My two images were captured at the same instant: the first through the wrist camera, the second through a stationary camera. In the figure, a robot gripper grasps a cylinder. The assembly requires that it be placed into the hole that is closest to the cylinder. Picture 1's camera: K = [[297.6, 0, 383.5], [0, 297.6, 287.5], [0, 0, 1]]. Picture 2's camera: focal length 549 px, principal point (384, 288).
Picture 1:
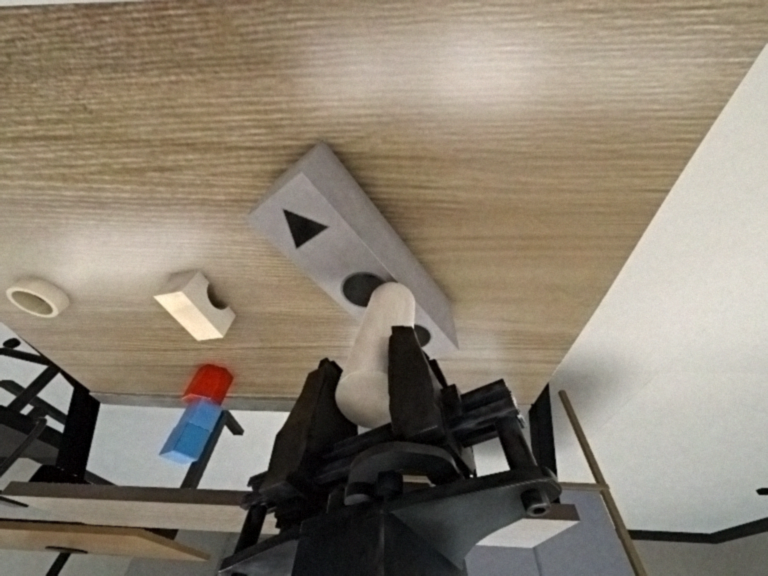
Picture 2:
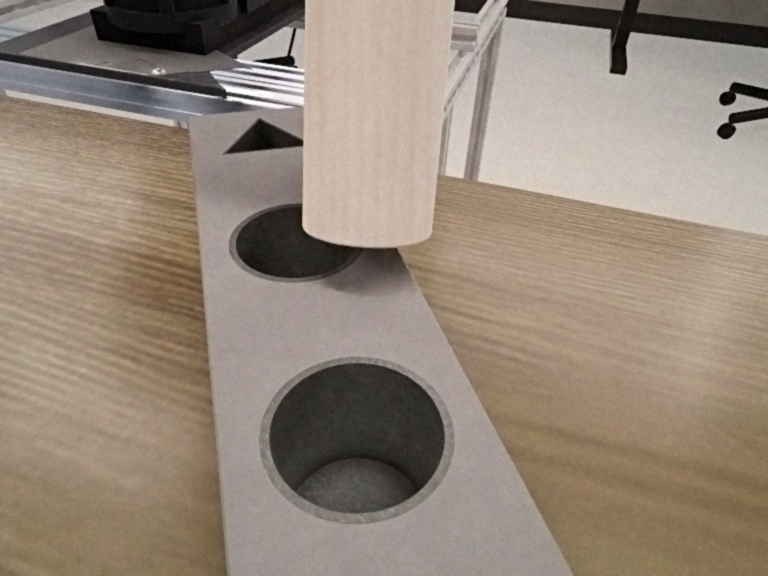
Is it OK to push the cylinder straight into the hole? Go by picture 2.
Not yet. Tilt the cylinder's rear end 4° to the left and 19° toward the viewer, pivoting on its leading end. Move the cylinder 17 mm to the left and 9 mm away from the viewer. Then push it straight in.
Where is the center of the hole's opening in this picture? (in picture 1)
(365, 291)
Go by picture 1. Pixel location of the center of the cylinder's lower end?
(392, 302)
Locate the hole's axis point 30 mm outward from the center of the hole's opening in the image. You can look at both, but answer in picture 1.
(360, 324)
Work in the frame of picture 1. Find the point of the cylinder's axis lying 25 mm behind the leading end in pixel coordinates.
(388, 320)
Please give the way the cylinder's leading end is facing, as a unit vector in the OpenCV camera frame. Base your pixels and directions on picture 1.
[0.12, -0.38, 0.92]
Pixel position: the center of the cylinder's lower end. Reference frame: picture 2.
(367, 230)
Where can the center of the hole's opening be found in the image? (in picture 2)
(297, 239)
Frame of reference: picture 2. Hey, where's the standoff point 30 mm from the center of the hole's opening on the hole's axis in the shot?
(288, 126)
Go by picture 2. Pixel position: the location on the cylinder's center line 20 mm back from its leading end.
(371, 142)
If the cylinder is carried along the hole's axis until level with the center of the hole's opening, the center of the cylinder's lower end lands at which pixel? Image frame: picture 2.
(366, 260)
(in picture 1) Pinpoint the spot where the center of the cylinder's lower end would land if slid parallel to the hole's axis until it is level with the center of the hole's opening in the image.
(392, 293)
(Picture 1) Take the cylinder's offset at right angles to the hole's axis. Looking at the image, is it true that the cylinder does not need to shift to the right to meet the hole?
Yes
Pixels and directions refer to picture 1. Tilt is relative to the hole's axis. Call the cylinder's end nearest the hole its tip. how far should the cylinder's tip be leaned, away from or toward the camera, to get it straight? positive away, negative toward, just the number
-19°
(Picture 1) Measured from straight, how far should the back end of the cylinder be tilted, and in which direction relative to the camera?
19°, away from the camera
